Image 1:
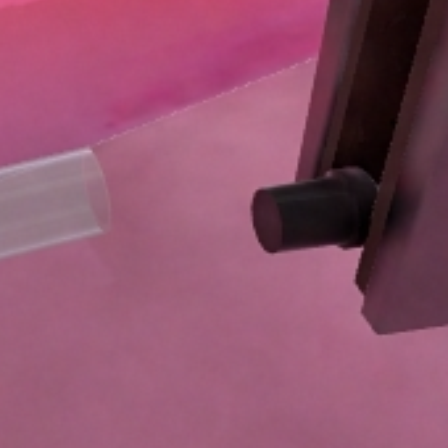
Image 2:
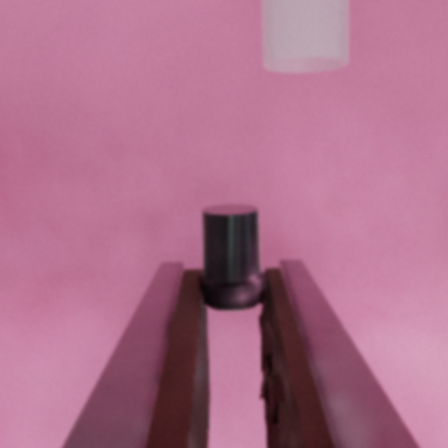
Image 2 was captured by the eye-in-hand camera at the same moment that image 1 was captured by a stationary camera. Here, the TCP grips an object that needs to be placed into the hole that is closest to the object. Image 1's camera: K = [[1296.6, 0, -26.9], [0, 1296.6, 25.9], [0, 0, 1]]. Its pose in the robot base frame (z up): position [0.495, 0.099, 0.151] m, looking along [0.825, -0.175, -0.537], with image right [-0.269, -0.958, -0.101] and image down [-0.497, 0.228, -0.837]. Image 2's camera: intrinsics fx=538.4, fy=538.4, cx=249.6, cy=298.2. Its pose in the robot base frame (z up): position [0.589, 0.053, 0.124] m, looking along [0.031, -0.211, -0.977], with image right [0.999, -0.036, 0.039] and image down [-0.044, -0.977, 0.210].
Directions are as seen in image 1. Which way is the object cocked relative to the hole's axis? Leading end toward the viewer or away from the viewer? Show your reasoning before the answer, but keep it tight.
Leading end at [266, 221]
10 mm back along its center line: [350, 207]
If it were straight, that would be at [351, 199]
The difference has a component of 2.7 px away from the viewer
At about 4.04 px/mm, that's 2.7 / 4.04 = 0.7 mm
Its tail end leans asin(0.7 / 10) = 4° that way, so its leading end points toward the viewer
Answer: toward

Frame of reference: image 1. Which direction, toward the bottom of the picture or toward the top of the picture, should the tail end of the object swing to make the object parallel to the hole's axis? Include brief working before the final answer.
Leading end at [266, 221]
10 mm back along its center line: [350, 207]
If it were straight, that would be at [351, 199]
The difference has a component of 8.3 px toward the bottom of the picture
At about 9.49 px/mm, that's 8.3 / 9.49 = 0.9 mm
Its tail end leans asin(0.9 / 10) = 5° that way, so its leading end points toward the top of the picture
Answer: up

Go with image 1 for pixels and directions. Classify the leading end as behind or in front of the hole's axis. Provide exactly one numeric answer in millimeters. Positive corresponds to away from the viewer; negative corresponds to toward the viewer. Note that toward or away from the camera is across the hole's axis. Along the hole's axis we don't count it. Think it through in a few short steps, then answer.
Image 1: leading end at [266, 221], hole at [95, 190]
Image 2: leading end at [230, 209], hole at [305, 65]
Let g be the gap along the axis, d the offset away from image 1's camera, and s the offset downward in image 1
s ≈ 7.6 mm
In image 1 it looks 16.7 mm out along the axis: 0.97 g - 0.25 d + 0.01 s = 16.7
In image 2 it looks -9.3 mm across the axis (right is positive): 0.63 d - 0.78 s = -9.3
Solving: g = 15.8 mm, d = -5.4 mm
Answer: -5.4
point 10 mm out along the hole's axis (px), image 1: [181, 169]
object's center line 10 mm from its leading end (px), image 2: [232, 287]
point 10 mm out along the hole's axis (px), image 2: [306, 157]
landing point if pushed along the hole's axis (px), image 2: [223, 70]
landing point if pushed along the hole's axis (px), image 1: [126, 256]

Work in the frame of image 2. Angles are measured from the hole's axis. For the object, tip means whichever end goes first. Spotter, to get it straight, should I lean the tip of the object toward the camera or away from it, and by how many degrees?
Away from the camera, 6°

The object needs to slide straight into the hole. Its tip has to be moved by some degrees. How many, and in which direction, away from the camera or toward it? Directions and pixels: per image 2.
6 degrees, away from the camera.

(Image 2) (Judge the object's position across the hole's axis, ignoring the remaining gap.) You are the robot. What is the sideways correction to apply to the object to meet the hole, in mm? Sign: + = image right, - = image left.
+9.3 mm
